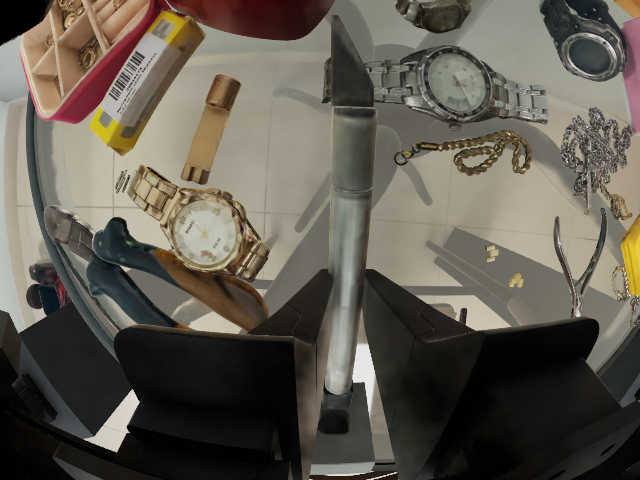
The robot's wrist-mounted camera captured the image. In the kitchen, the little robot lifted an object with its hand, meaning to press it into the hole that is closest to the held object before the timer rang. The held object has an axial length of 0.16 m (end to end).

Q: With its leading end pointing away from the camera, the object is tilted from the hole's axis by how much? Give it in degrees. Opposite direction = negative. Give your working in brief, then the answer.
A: If it were straight, the object would be seen about 31° from end-on
It's seen about 33° from end-on
Its rear end leans 33 - 31 = 2° away from the camera, so its leading end points toward the camera
Final answer: -2
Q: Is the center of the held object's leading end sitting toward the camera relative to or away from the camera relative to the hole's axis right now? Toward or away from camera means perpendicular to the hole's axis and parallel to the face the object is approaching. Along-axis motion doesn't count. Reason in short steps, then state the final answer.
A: Leading end at (336, 399), hole at (333, 421)
Gap along the axis ≈ 21.0 mm
Pushed straight in, it lands at (334, 418)
Its miss has a component of 3.4 px away from the camera
Scale that way ≈ 1.5 px/mm
Offset = 3.4 / 1.5 = 2.3 mm
Final answer: Away
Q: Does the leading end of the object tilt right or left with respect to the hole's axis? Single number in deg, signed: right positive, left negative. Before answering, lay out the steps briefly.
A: Leading end at (336, 399)
50 mm back along its center line: (342, 332)
If it were straight, that would be at (344, 334)
The difference has a component of 2.1 px left
At about 2.52 px/mm, that's 2.1 / 2.52 = 0.8 mm
Its rear end leans asin(0.8 / 50) = 1° that way, so its leading end points right
Final answer: 1
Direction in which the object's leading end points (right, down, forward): [-0.01, 0.89, 0.46]
